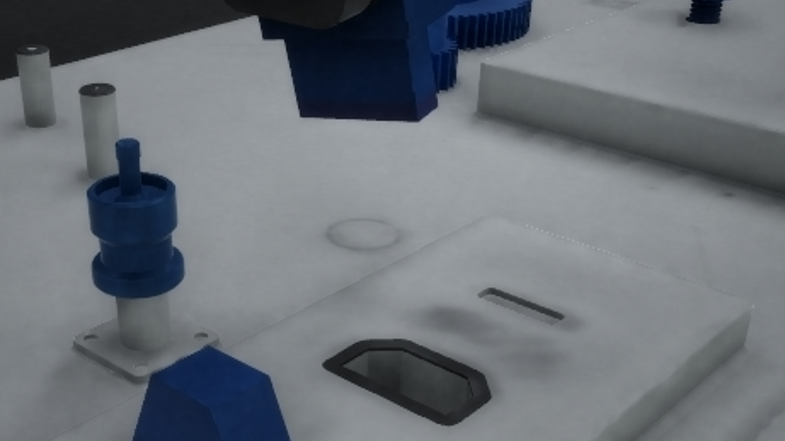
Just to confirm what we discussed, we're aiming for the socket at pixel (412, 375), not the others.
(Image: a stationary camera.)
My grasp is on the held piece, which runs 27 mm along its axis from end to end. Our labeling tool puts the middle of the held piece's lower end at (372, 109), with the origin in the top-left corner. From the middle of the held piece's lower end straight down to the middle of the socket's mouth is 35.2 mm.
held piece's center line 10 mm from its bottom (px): (359, 32)
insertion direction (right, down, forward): [0.00, 0.86, 0.51]
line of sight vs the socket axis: 58.0 degrees
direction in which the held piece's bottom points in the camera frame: [0.20, 0.85, 0.49]
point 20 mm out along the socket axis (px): (421, 244)
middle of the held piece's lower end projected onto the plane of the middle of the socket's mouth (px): (364, 343)
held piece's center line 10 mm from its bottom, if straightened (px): (375, 31)

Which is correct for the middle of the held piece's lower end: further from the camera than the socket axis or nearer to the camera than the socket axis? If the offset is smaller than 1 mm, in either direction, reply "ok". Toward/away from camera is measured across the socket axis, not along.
further

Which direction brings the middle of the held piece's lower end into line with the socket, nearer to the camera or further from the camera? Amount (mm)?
nearer, 7.9 mm

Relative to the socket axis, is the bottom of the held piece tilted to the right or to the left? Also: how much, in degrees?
right, 11.3 degrees

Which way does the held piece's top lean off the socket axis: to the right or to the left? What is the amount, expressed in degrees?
left, 11.3 degrees

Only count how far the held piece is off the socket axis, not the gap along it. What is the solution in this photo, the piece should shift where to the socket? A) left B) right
B

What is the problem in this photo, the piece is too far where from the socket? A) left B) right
A
